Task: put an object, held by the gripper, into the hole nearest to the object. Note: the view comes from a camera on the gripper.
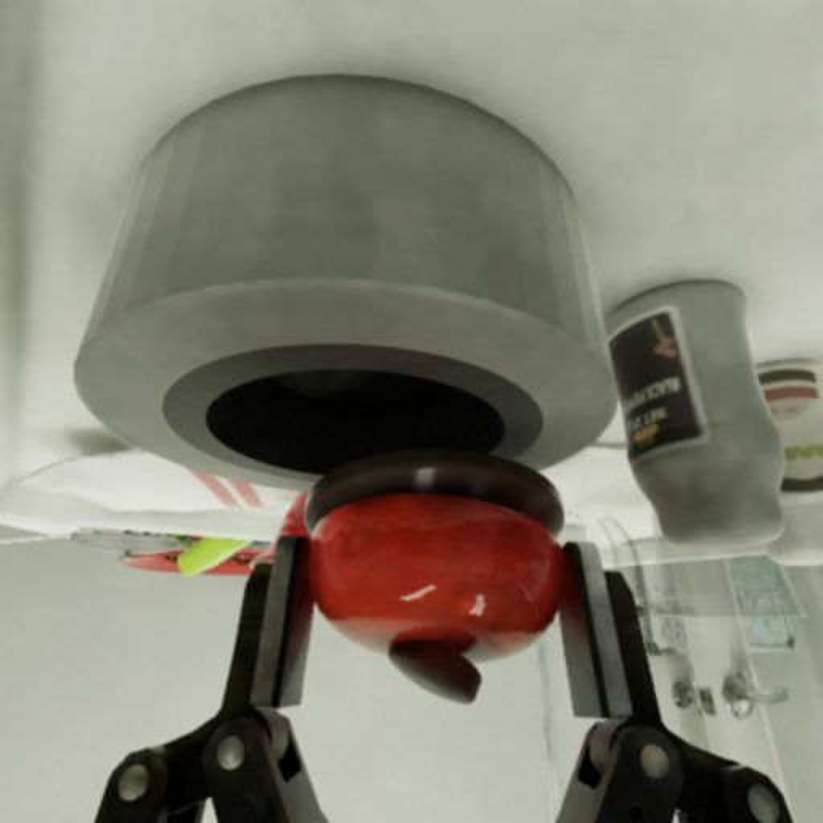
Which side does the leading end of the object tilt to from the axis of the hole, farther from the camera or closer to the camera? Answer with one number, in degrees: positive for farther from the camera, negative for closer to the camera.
13
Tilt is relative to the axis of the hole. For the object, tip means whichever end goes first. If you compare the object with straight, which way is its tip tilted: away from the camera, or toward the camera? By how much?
Away from the camera, 13 degrees
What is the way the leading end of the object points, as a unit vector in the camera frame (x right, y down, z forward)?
[0.02, -0.80, 0.60]
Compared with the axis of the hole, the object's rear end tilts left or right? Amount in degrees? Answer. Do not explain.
left, 1 degree
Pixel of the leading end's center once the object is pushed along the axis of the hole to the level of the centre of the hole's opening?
x=431, y=462
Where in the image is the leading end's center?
x=432, y=515
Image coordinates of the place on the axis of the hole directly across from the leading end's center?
x=356, y=498
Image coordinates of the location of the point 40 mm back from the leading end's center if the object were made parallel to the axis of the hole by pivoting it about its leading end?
x=435, y=674
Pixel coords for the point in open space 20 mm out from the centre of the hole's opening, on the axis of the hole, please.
x=356, y=515
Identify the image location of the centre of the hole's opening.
x=359, y=438
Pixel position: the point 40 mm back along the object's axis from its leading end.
x=434, y=672
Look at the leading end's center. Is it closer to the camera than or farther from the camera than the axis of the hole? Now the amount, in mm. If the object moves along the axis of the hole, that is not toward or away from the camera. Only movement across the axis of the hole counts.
farther, 20 mm
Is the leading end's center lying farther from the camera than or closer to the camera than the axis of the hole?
farther
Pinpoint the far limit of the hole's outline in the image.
x=367, y=478
